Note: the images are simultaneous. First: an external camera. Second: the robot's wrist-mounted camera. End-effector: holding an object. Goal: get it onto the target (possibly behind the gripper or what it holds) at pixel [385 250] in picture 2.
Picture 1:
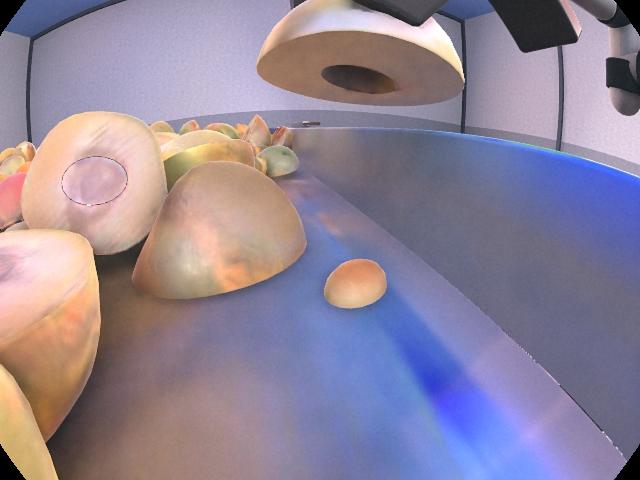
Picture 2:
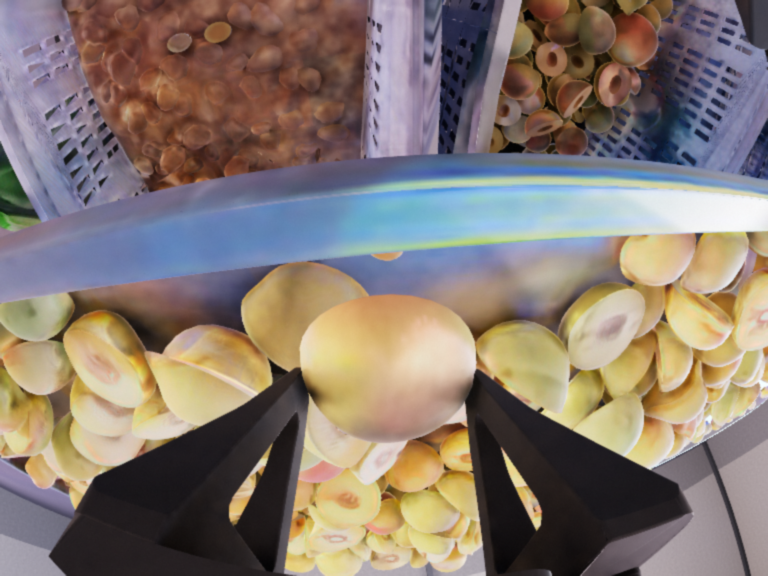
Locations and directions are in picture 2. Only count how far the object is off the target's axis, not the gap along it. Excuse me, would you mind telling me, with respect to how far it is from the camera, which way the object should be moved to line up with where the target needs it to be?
Farther from the camera
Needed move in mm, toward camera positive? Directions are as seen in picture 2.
-1 mm
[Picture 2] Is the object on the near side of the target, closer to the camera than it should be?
Yes
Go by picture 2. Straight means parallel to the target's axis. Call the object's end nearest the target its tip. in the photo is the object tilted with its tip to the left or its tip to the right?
right
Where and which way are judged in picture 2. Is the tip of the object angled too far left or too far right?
Too far right
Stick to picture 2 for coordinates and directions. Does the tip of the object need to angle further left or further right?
Further left
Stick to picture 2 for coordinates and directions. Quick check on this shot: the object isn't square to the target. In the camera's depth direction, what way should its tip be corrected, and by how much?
Toward the camera, 7°
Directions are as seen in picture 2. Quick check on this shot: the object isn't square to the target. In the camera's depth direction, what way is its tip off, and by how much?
Away from the camera, 7°
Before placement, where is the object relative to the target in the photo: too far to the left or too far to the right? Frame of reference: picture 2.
It's too far to the left.
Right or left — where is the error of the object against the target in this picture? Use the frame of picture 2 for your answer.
Left
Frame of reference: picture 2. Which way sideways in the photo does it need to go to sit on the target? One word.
right
